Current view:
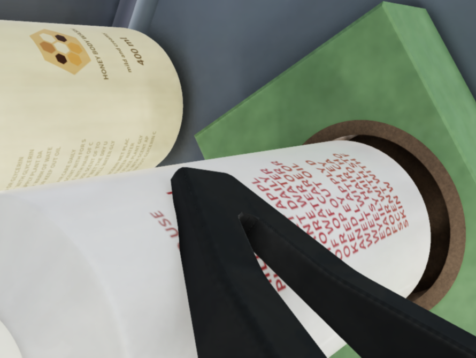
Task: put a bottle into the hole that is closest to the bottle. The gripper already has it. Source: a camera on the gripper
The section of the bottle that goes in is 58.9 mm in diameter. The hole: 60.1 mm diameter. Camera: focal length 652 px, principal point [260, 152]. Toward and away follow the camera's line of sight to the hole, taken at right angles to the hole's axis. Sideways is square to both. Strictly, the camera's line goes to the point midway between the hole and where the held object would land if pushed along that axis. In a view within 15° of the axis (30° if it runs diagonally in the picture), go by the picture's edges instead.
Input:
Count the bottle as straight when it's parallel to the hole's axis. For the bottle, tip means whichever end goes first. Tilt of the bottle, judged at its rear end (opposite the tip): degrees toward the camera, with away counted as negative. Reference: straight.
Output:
3°
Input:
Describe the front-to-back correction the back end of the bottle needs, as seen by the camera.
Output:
Leaning away from the camera
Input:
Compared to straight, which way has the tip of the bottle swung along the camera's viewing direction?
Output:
Away from the camera
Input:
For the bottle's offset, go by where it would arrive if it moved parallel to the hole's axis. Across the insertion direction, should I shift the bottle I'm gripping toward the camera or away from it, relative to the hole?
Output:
I should shift it toward the camera.
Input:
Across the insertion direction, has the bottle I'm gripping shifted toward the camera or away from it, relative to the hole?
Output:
It has shifted away from the camera.
